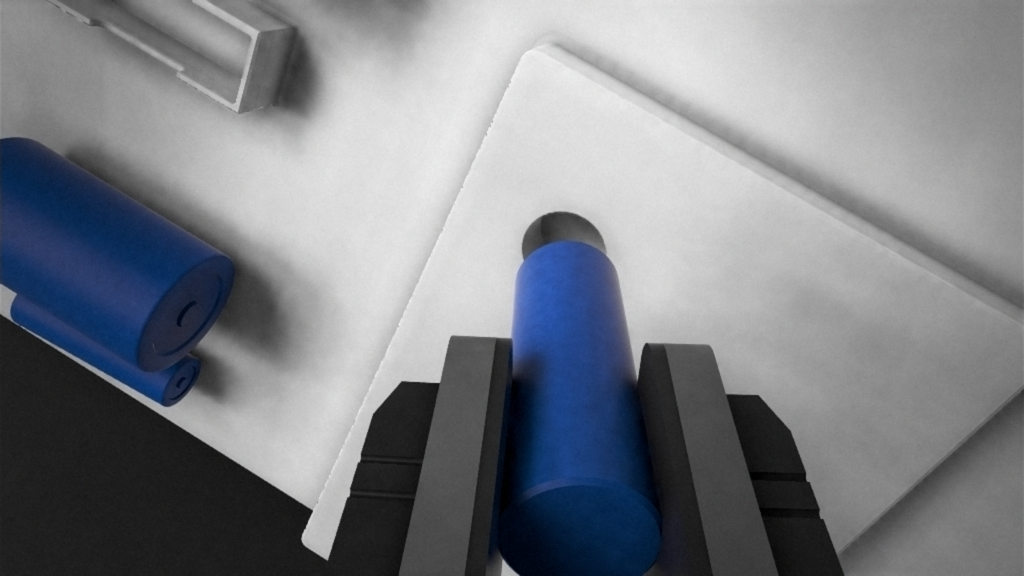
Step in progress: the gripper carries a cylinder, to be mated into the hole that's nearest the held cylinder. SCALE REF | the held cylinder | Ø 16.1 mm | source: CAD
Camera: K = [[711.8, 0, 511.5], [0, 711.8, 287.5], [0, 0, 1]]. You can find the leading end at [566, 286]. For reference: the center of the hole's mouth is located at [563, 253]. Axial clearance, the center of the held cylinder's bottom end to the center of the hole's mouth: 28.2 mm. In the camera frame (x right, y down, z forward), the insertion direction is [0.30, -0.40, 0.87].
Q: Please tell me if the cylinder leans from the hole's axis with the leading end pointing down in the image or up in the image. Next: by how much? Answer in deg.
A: Up, 5 degrees
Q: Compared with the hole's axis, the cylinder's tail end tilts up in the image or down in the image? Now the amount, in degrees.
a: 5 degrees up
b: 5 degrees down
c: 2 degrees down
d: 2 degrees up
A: b
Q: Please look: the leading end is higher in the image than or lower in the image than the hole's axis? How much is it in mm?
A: Higher, 6.2 mm
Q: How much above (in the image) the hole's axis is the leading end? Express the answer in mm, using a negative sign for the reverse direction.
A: 6.2
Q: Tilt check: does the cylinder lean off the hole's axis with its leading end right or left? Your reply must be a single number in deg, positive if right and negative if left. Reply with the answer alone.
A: -15
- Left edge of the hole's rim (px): [522, 248]
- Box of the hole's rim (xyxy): [522, 212, 606, 292]
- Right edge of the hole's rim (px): [606, 258]
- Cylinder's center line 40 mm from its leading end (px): [576, 472]
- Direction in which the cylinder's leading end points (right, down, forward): [0.04, -0.50, 0.87]
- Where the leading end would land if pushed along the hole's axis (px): [601, 227]
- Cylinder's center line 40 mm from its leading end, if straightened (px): [479, 435]
